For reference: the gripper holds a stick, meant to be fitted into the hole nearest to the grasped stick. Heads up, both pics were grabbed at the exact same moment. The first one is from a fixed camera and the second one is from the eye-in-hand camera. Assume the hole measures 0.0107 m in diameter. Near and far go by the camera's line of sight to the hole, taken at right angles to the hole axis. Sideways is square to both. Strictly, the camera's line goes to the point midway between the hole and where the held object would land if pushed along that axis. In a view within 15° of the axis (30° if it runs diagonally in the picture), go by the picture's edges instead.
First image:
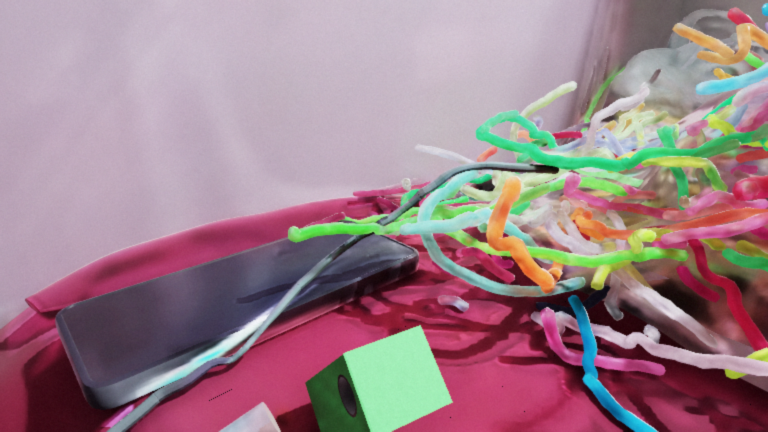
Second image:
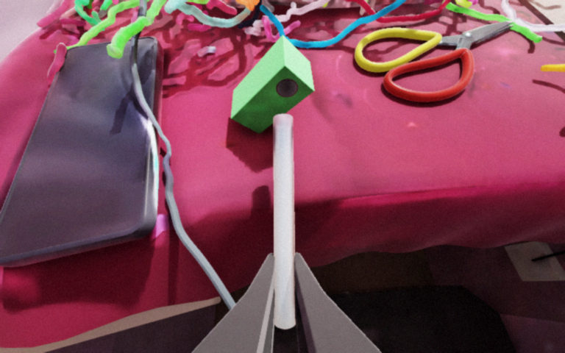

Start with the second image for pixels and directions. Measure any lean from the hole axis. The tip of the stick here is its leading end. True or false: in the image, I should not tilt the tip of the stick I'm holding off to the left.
False

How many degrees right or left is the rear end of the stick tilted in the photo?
3° left.

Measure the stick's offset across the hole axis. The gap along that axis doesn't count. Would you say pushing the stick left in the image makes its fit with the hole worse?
Yes

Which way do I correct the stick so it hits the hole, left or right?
right

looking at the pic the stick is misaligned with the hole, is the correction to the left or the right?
to the right

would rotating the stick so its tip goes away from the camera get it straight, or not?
yes
